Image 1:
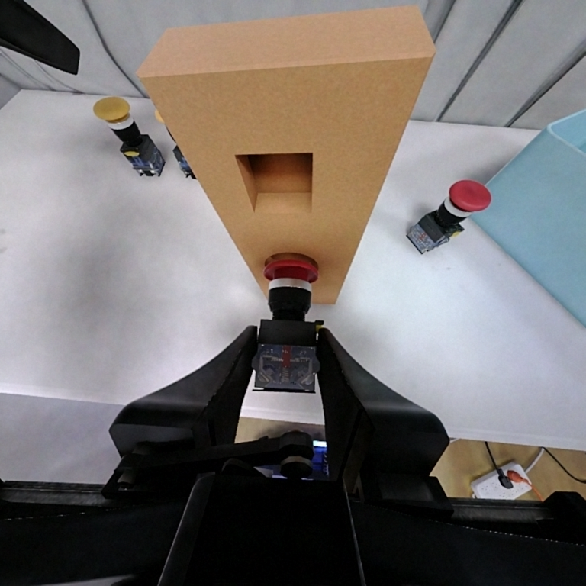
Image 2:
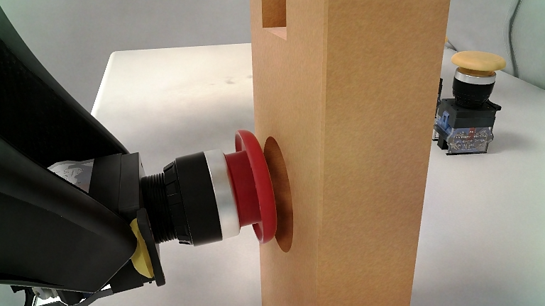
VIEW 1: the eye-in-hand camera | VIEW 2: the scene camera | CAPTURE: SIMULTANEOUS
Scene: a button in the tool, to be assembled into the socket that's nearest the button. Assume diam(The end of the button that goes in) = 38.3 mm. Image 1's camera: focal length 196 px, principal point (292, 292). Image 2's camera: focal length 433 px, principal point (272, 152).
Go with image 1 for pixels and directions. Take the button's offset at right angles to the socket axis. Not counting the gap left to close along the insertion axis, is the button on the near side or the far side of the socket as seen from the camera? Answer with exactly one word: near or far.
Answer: near

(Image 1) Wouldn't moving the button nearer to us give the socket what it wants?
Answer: No

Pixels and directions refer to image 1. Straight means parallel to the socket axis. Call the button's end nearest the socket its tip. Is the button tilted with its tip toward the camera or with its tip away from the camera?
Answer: It's tilted 5.4° with its tip toward the camera.

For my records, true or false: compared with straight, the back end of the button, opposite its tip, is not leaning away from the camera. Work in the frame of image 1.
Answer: False
